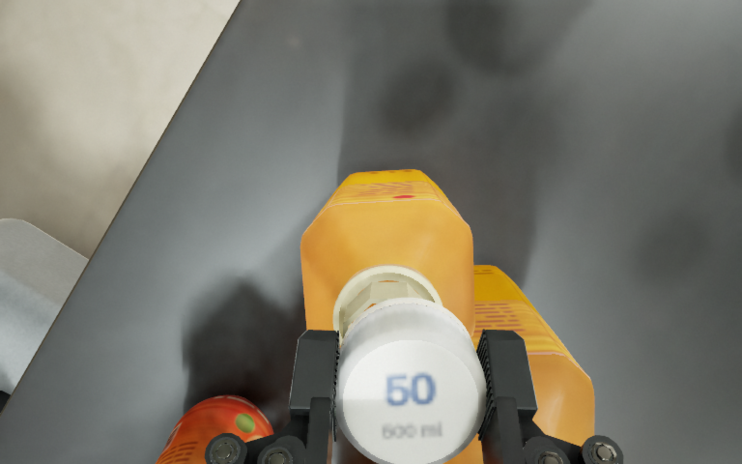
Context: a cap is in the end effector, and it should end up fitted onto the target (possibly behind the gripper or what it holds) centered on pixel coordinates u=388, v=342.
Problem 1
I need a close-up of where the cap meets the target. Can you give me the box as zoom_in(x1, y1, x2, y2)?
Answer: zoom_in(290, 244, 510, 464)
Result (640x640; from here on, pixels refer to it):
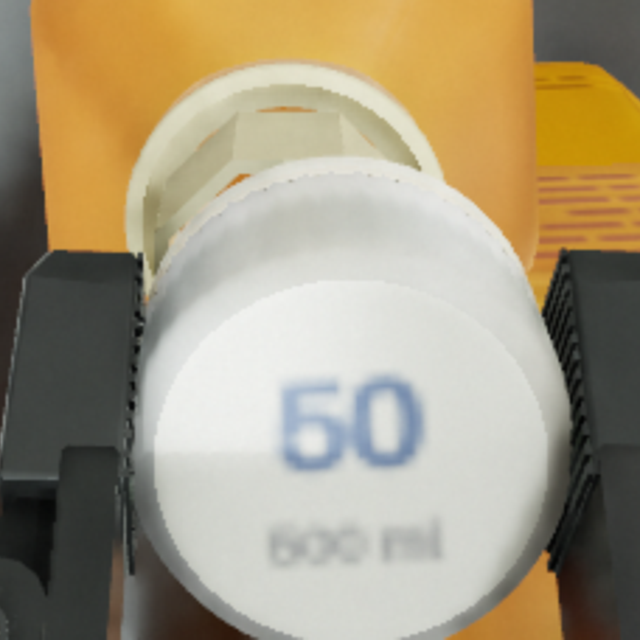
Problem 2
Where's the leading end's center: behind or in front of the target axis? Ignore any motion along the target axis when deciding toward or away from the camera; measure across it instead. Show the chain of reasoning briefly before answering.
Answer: Leading end at (340, 344), target at (287, 287)
Gap along the axis ≈ 19.2 mm
Pushed straight on, it lands at (333, 263)
Its miss has a component of 22.7 px toward the viewer
Scale that way ≈ 10.27 px/mm
Offset = 22.7 / 10.27 = 2.2 mm
Answer: In front
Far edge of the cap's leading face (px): (347, 526)
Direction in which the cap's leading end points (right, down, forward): [0.02, -0.19, 0.98]
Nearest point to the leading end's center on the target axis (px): (288, 372)
